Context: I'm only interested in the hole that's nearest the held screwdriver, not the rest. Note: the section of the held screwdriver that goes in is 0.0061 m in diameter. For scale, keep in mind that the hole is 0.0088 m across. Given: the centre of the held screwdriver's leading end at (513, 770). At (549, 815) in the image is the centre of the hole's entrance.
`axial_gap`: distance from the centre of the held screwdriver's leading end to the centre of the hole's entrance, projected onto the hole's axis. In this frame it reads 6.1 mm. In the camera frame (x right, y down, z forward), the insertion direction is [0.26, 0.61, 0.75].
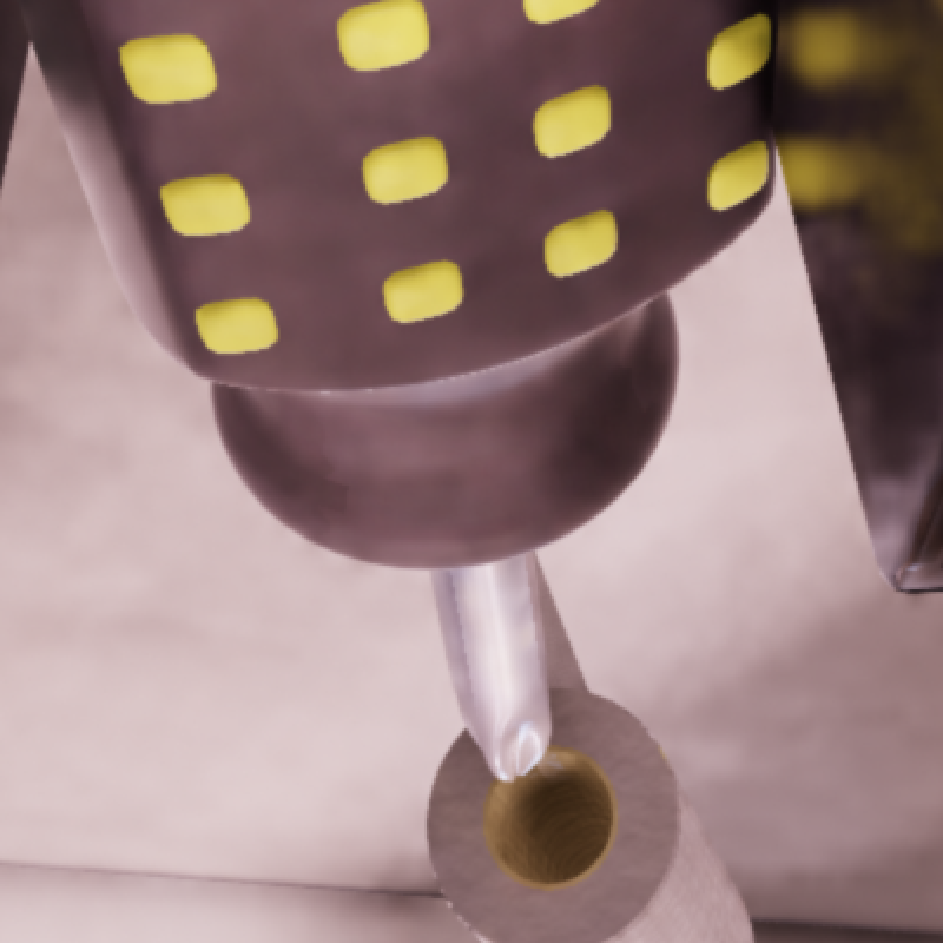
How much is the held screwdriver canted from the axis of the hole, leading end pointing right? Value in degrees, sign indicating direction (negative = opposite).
-9

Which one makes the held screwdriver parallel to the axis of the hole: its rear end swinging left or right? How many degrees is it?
left, 9°

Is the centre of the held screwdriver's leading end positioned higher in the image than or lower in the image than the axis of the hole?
higher

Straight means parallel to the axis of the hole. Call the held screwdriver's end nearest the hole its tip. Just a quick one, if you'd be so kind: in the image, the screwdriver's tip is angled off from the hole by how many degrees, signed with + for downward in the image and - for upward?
+9°

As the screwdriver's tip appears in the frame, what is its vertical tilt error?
Tip tilted down

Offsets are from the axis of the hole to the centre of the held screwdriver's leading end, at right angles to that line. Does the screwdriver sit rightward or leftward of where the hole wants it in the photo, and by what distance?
Leftward, 1 mm

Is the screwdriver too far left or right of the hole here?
left

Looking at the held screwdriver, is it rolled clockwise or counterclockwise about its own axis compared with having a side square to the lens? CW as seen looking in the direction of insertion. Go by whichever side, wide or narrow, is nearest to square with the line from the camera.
counterclockwise
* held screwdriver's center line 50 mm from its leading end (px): (437, 286)
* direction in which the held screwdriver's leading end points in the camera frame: [0.10, 0.74, 0.66]
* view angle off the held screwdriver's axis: 27°
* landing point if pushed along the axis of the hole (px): (533, 796)
